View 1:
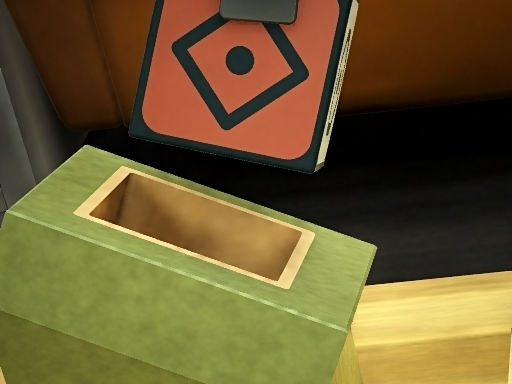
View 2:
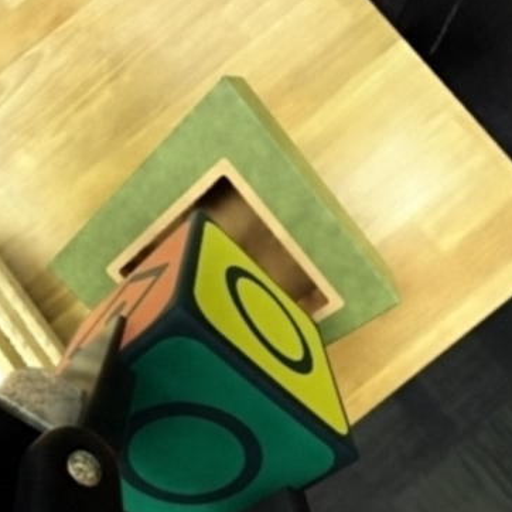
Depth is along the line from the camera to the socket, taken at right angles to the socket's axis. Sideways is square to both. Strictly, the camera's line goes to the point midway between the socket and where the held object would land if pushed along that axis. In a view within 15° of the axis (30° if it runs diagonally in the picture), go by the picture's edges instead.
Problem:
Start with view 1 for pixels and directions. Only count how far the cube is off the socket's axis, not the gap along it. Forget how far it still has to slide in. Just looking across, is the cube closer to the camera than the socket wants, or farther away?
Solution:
farther away

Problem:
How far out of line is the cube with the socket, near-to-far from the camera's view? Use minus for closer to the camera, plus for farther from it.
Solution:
+1.5 mm

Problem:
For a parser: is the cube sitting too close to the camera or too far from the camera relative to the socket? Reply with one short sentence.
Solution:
It is too far from the camera.

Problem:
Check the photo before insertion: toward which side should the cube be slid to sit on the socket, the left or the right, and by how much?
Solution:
The left, 1.8 mm

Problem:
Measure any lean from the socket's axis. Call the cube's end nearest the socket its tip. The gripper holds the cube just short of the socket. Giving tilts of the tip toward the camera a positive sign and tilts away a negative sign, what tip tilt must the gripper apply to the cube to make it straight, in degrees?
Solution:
-11.7°

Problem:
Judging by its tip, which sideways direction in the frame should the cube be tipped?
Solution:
Left
